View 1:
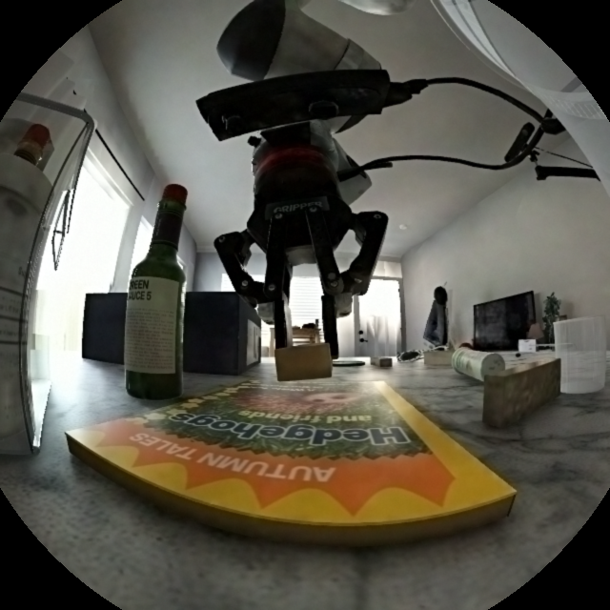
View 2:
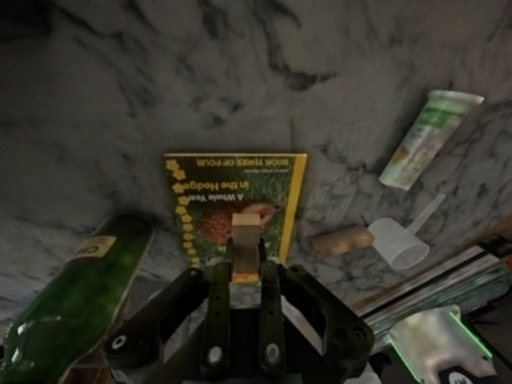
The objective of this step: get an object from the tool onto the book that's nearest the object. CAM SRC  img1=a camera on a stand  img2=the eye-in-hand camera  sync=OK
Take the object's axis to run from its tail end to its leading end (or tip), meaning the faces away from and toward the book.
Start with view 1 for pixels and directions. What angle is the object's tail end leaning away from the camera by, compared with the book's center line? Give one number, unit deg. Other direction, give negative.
-1
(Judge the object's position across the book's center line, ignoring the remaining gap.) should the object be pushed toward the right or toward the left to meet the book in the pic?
toward the left
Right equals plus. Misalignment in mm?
8 mm
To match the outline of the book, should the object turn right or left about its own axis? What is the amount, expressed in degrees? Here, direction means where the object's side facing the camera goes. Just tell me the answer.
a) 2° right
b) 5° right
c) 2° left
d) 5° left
c
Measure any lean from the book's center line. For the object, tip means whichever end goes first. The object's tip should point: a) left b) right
a
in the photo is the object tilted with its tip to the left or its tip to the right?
right
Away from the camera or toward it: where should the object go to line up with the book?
Toward it
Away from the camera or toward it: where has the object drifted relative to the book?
Away from it
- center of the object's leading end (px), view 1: (311, 369)
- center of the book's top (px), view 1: (298, 406)
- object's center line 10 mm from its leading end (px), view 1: (309, 353)
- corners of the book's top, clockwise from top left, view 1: (63, 431), (251, 379), (384, 380), (518, 491)
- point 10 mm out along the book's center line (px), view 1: (298, 389)
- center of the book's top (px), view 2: (239, 234)
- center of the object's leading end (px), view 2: (246, 240)
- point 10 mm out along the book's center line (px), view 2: (240, 240)
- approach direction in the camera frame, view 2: [-0.14, -0.51, 0.85]
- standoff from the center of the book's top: 20 mm
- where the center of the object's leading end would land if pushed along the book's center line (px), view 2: (245, 227)
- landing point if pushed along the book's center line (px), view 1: (311, 402)
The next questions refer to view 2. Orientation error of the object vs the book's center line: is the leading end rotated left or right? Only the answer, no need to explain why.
right
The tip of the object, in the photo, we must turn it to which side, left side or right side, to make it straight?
left
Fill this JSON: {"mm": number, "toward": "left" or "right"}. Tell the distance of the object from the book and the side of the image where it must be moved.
{"mm": 7, "toward": "left"}
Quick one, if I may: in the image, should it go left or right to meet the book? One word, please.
left
